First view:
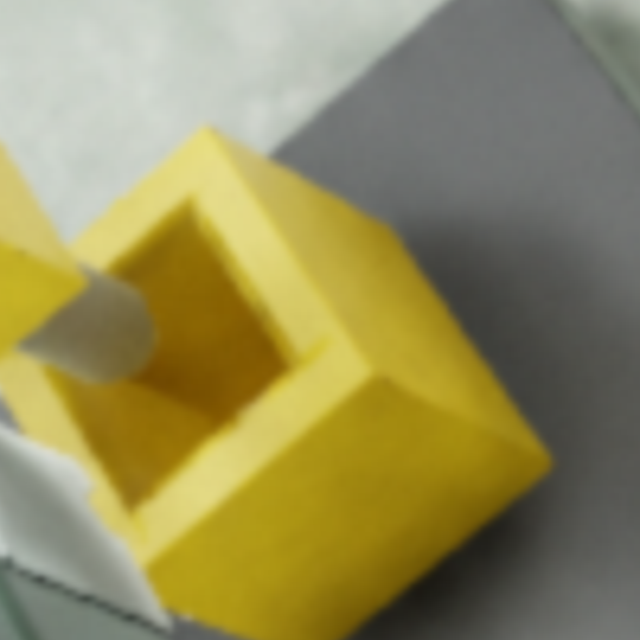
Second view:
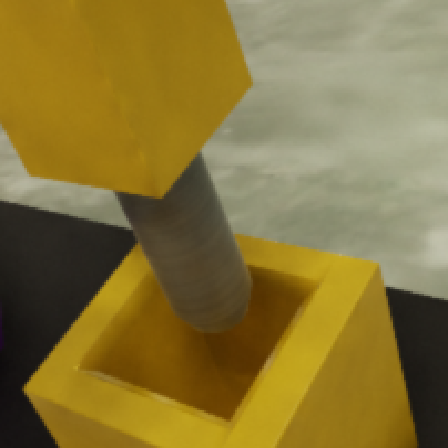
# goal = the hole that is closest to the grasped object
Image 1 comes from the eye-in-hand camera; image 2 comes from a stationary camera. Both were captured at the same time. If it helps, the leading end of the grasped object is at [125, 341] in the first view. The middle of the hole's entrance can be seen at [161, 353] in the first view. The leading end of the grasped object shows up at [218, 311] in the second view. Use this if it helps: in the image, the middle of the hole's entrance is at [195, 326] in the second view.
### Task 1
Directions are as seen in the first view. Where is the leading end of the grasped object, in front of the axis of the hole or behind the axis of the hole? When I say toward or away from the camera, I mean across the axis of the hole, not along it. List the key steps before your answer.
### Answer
The first view: leading end at [125, 341], hole at [161, 353]
The second view: leading end at [218, 311], hole at [195, 326]
Let g be the gap along the axis, d the offset away from the first view's camera, and s the offset downward in the first view
s ≈ 0.4 mm
In the first view it looks 2.8 mm out along the axis: 0.56 g + 0.83 d = 2.8
In the second view it looks 0.5 mm out along the axis: 0.69 g - 0.23 d + 0.68 s = 0.5
Solving: g = 1.2 mm, d = 2.6 mm
Answer: behind

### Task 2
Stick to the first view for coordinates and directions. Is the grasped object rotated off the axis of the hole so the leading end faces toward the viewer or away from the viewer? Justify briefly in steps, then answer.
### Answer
If it were straight, the grasped object would be seen about 35° from end-on
It's seen about 32° from end-on
Its rear end leans 35 - 32 = 3° toward the viewer, so its leading end points away from the viewer
Answer: away

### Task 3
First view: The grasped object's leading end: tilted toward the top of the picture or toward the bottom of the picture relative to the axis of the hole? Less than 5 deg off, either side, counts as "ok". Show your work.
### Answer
Leading end at [125, 341]
10 mm back along its center line: [58, 310]
If it were straight, that would be at [54, 308]
The difference has a component of 0.6 px toward the bottom of the picture
At about 13.49 px/mm, that's 0.6 / 13.49 = 0.0 mm
Its rear end leans asin(0.0 / 10) = 0° that way
Answer: ok
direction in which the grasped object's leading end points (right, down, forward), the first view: [0.58, 0.31, 0.75]
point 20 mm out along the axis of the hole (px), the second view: [131, 170]
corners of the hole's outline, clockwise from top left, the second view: [169, 250], [314, 284], [229, 423], [81, 366]
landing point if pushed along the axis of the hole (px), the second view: [222, 320]
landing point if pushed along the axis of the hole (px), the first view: [133, 345]

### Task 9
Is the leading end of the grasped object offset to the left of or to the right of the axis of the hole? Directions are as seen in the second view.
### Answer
right
